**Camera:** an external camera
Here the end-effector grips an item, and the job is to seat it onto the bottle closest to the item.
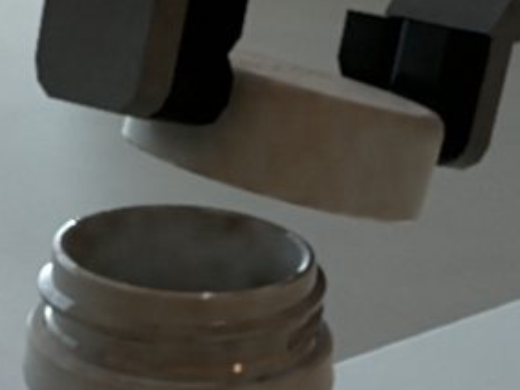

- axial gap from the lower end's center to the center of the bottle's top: 8.4 mm
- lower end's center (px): (272, 176)

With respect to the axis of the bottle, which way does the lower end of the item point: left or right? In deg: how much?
left, 12°
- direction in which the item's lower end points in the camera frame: [-0.27, 0.91, 0.30]
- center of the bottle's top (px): (185, 246)

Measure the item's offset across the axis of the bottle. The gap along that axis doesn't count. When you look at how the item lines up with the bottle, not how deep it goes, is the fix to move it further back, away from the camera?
No

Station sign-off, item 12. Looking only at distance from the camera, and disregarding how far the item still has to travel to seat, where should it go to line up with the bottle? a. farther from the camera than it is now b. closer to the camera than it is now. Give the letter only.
b

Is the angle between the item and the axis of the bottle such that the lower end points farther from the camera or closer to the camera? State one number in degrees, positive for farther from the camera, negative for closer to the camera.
-10

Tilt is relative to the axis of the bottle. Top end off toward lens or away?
away
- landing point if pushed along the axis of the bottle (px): (267, 240)
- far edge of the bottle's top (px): (190, 202)
